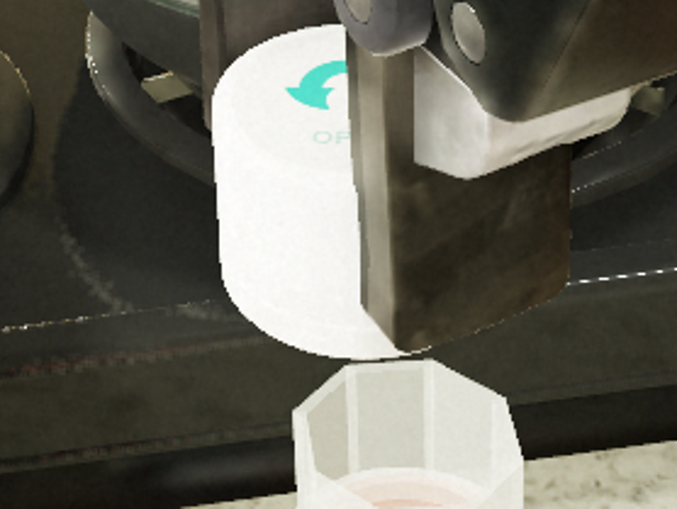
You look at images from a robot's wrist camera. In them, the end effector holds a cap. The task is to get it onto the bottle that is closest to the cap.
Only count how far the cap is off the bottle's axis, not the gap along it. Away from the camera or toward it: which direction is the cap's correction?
Toward the camera.
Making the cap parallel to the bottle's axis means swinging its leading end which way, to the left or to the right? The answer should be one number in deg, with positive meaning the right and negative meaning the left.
0
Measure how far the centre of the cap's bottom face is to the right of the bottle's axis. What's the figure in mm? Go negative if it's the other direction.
-5
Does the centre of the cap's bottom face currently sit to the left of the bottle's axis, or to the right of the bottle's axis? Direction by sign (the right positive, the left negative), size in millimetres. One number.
-5
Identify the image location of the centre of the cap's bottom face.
(357, 264)
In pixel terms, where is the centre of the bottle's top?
(405, 435)
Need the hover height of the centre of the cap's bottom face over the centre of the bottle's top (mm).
14
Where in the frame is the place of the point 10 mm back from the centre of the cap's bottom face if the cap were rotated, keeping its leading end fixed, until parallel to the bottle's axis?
(355, 194)
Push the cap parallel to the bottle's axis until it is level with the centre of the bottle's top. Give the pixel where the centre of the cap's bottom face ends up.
(360, 361)
